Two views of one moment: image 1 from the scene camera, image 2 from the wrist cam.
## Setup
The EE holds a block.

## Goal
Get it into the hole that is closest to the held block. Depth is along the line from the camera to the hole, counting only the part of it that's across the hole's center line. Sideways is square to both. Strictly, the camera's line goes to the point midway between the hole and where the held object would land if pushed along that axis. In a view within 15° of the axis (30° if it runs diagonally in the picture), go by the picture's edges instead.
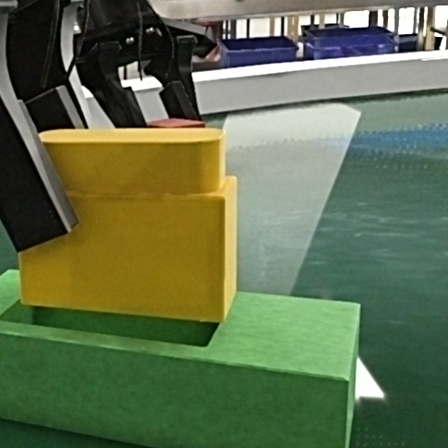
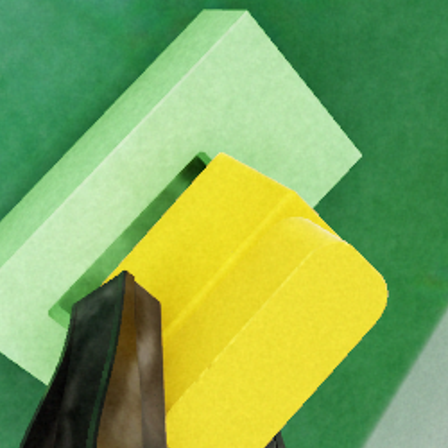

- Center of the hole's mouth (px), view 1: [109, 314]
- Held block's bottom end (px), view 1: [127, 297]
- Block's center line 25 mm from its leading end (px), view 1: [125, 224]
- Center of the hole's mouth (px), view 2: [162, 265]
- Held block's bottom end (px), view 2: [183, 260]
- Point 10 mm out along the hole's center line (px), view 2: [174, 279]
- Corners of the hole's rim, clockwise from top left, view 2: [201, 149], [270, 221], [125, 375], [45, 313]
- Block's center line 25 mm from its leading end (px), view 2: [219, 299]
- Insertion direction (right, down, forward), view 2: [-0.28, -0.24, 0.93]
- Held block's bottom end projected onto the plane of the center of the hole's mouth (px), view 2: [175, 252]
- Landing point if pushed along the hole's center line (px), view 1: [127, 316]
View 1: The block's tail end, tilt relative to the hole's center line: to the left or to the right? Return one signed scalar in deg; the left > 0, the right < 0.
1
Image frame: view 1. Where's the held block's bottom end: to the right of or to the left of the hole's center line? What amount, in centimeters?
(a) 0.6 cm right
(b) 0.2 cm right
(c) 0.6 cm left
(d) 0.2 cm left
a
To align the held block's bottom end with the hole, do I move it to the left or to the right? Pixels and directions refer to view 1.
Left
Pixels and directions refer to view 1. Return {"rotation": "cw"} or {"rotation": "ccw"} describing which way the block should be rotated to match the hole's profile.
{"rotation": "cw"}
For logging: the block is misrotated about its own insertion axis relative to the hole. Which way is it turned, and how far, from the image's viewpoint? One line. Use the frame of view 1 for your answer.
counterclockwise 2 degrees
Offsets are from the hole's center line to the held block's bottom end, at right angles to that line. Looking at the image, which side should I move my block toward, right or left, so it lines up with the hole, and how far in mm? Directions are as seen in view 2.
Left, 6 mm
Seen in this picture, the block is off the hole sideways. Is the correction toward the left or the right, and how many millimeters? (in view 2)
Toward the left, 6 mm
